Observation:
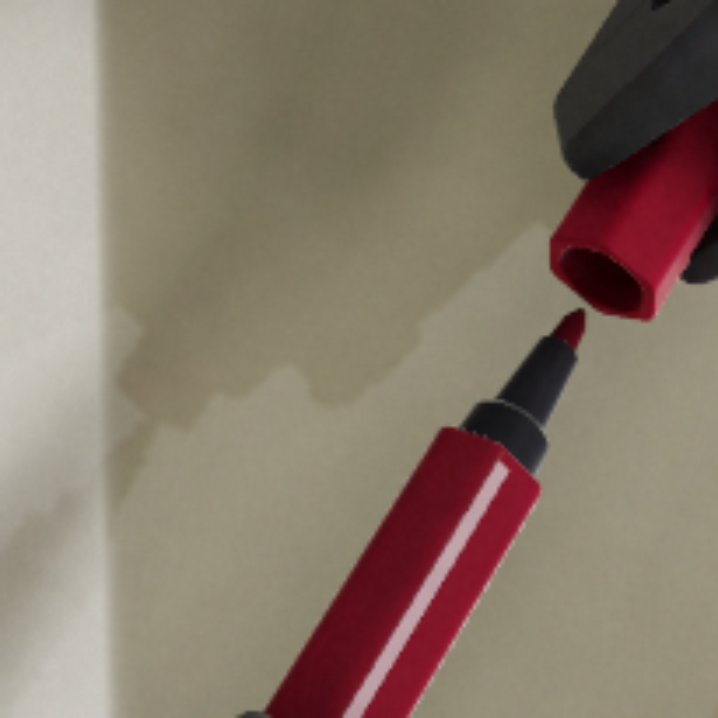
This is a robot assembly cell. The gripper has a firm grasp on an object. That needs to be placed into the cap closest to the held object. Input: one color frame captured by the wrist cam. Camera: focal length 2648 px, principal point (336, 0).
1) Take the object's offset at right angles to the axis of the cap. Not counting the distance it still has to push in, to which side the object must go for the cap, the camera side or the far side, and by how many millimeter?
To the camera side, 1.7 mm.
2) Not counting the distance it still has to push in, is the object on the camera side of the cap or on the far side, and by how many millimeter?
On the far side, 1.7 mm.
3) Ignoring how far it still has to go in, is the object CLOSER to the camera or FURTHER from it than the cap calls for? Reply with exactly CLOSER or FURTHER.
FURTHER
